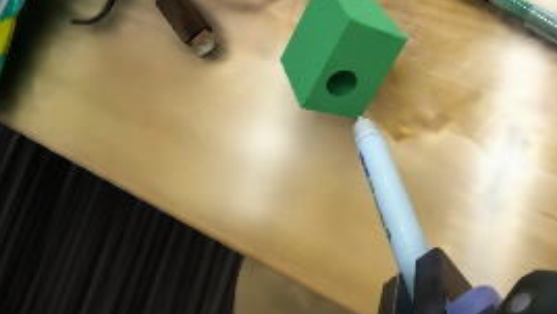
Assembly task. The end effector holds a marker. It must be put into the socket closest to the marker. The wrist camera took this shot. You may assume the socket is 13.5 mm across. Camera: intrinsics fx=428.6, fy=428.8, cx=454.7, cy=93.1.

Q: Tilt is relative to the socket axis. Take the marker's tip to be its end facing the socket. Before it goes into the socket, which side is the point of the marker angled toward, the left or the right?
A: It's angled toward the right.
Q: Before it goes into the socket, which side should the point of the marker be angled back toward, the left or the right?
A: It should be angled back toward the left.
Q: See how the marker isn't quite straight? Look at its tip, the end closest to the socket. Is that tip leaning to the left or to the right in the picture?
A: Right
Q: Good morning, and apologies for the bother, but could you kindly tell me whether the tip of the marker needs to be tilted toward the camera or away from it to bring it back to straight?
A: Toward
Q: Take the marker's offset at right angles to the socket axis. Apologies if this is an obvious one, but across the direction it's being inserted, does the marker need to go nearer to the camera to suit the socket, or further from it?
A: nearer
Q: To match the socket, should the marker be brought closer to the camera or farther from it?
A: Closer
